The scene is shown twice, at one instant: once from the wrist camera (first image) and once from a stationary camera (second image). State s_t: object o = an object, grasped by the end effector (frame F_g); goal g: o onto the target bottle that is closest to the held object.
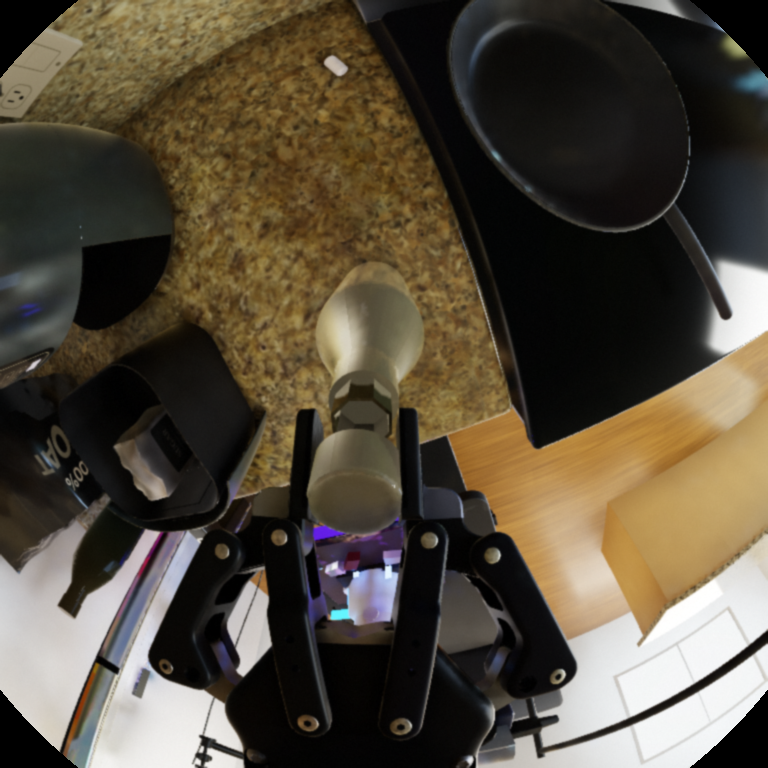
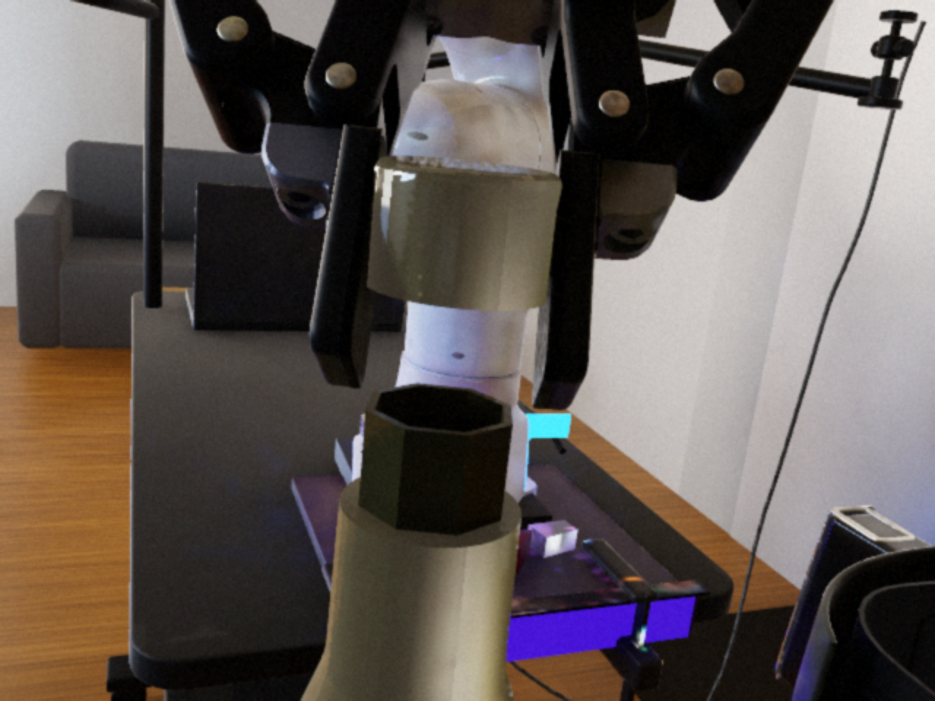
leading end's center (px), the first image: [357, 465]
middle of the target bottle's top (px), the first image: [361, 424]
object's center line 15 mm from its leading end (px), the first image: [355, 495]
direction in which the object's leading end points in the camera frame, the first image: [-0.01, -0.43, 0.90]
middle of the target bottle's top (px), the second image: [440, 407]
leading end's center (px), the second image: [457, 288]
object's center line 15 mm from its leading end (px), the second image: [466, 196]
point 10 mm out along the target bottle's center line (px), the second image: [446, 348]
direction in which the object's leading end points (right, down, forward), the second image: [-0.10, 0.96, 0.26]
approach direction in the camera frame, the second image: [-0.10, 0.96, 0.26]
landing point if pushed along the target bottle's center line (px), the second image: [446, 398]
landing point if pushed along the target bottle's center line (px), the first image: [360, 435]
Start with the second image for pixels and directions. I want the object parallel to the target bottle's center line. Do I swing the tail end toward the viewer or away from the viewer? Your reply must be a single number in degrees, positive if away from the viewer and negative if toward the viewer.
0.0
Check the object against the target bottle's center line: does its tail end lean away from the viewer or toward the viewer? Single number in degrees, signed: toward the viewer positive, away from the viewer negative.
0.0
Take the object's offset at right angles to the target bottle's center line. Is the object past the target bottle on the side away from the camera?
Yes
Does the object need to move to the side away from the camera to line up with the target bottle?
No
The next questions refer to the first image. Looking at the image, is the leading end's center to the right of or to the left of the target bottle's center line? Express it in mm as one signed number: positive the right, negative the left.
-0.1
